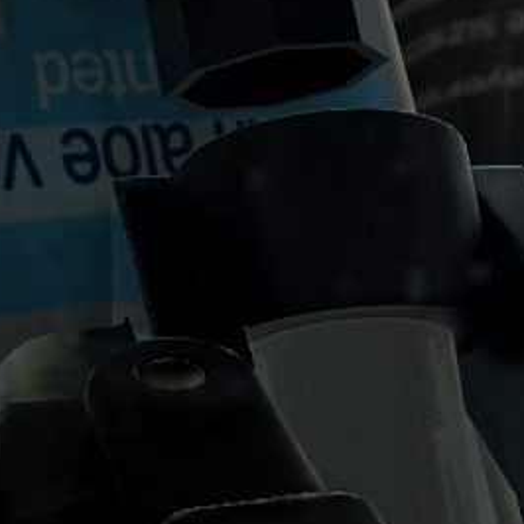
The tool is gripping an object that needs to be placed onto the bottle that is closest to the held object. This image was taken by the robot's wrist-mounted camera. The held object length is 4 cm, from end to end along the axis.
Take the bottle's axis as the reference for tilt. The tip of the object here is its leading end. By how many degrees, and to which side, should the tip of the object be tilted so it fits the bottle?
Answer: 3° to the left
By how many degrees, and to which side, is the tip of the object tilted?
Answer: 3° to the right
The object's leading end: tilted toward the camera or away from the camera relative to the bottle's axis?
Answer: Away
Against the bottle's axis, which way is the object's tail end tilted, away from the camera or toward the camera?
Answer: Toward
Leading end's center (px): [316, 161]
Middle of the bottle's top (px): [275, 79]
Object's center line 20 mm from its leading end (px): [351, 379]
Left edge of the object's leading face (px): [174, 180]
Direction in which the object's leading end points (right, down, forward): [-0.04, -0.89, 0.46]
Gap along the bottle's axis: 8.2 mm
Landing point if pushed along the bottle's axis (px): [298, 75]
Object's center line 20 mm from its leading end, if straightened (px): [365, 383]
